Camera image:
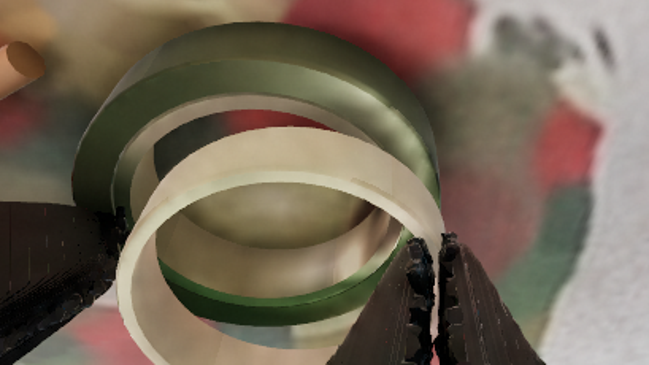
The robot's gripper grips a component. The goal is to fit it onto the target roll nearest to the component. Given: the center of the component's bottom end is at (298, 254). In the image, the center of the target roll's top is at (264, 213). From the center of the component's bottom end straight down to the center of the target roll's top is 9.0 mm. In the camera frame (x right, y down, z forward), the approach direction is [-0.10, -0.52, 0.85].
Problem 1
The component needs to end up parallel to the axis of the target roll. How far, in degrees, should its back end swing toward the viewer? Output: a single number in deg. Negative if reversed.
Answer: -4
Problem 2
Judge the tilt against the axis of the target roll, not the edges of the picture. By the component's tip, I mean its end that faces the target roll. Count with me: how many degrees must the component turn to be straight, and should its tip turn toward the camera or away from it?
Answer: 4 degrees, toward the camera.
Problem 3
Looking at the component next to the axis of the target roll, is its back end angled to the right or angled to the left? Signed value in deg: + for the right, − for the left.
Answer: -2
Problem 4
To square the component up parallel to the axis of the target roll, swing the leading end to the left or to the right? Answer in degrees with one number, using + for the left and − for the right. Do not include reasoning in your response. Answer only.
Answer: 2
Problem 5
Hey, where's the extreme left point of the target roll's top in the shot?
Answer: (68, 188)
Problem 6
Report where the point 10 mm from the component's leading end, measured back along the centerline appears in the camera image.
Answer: (289, 300)
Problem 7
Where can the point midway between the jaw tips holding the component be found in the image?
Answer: (435, 269)
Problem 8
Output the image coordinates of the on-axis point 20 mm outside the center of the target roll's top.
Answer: (243, 307)
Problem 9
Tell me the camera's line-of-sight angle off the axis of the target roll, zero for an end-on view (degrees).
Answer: 44
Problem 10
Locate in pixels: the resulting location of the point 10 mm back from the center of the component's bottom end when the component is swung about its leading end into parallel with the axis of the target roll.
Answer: (290, 304)
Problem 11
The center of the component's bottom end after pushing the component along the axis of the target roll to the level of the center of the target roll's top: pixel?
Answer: (304, 216)
